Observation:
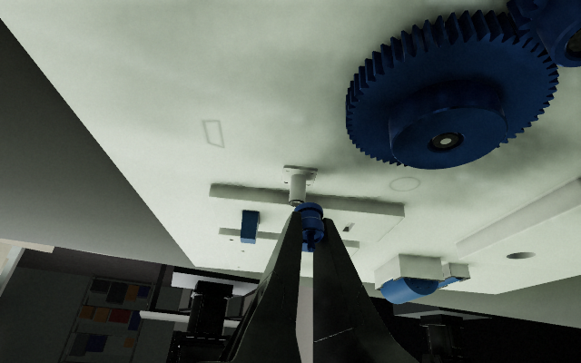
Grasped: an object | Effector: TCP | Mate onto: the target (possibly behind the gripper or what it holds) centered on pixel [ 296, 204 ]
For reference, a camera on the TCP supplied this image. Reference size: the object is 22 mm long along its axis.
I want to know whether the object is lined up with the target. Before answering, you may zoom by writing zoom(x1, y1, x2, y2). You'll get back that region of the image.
zoom(260, 180, 360, 280)
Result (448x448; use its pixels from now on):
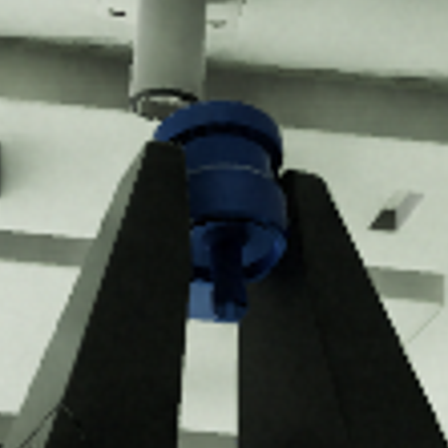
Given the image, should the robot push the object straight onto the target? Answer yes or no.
No. Swing the object's tail end 5.2° to the left and 15.8° away from the viewer, pivoting on its leading end. Move the object 5.9 mm to the left. Then guide it straight on.
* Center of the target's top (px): (165, 109)
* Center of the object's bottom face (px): (216, 140)
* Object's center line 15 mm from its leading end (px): (224, 251)
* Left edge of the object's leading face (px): (150, 140)
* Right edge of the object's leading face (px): (281, 139)
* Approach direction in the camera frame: [0.07, -0.87, 0.49]
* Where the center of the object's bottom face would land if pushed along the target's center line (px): (217, 111)
